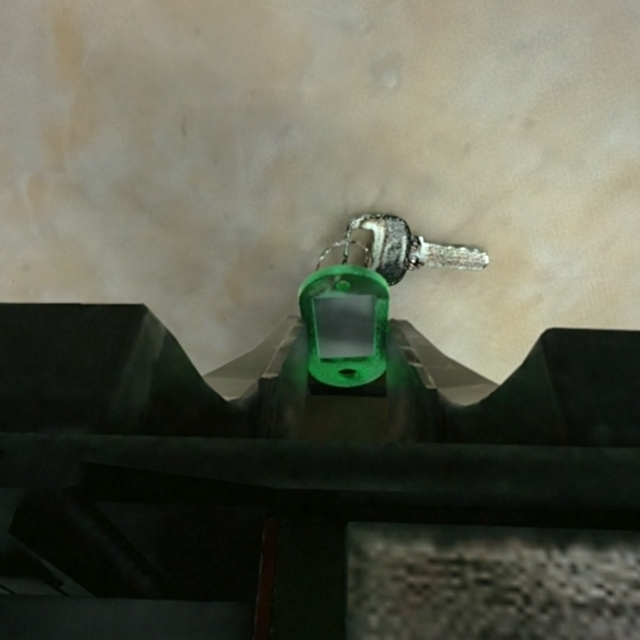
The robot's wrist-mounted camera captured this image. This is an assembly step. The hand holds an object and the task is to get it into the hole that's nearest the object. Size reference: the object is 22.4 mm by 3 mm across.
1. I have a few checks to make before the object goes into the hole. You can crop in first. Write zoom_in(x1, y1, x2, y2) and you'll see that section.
zoom_in(260, 220, 490, 450)
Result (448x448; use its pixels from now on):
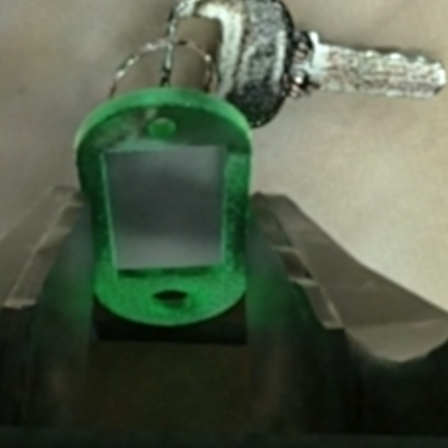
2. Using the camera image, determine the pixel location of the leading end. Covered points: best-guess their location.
[171, 318]
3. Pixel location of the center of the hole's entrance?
[170, 331]
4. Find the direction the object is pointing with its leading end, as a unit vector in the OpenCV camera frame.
[0.06, 0.62, 0.78]
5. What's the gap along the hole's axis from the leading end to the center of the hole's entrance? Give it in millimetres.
2.8 mm
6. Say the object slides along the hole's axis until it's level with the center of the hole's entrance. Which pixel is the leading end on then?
[172, 329]
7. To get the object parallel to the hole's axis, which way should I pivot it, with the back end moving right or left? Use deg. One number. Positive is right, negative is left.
-0.7
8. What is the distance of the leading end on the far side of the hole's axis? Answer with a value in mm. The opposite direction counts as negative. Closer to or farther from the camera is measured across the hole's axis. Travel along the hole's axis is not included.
+0.3
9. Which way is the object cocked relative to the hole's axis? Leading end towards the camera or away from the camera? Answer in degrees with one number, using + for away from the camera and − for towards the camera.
+4.1
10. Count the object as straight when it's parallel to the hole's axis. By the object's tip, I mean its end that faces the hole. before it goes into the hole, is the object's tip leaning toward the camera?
no
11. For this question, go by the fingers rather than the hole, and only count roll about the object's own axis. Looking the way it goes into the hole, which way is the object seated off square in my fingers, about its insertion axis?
Counterclockwise
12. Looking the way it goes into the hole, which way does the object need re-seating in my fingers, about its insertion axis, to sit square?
Clockwise
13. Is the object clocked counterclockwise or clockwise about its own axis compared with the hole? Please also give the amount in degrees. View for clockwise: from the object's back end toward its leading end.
counterclockwise, 5.9 degrees
